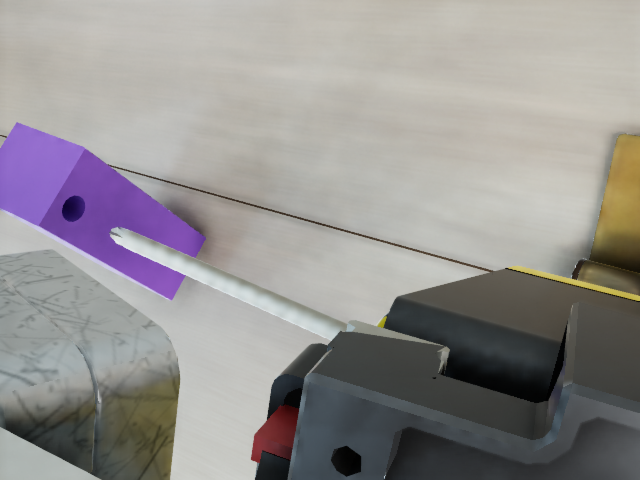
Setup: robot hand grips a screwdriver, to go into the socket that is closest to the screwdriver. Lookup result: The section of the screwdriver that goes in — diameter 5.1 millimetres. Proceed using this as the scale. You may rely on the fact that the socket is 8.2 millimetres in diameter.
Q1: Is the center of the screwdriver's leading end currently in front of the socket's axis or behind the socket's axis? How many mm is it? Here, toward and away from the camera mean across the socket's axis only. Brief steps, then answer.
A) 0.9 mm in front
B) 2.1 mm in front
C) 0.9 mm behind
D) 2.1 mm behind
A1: Leading end at [111, 231], socket at [73, 208]
Gap along the axis ≈ 16.2 mm
Pushed straight in, it lands at [76, 216]
Its miss has a component of 5.4 px away from the viewer
Scale that way ≈ 2.63 px/mm
Offset = 5.4 / 2.63 = 2.1 mm
=> D
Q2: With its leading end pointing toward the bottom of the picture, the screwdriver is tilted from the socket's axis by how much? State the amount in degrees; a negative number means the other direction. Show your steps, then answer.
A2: Leading end at [111, 231]
50 mm back along its center line: [240, 289]
If it were straight, that would be at [238, 289]
The difference has a component of 1.0 px toward the top of the picture
At about 3.93 px/mm, that's 1.0 / 3.93 = 0.3 mm
Its rear end leans asin(0.3 / 50) = 0° that way
=> 0
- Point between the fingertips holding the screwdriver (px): [568, 415]
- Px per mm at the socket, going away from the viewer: 2.6
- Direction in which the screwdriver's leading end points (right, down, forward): [-0.81, -0.30, 0.51]
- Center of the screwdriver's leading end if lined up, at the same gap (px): [108, 224]
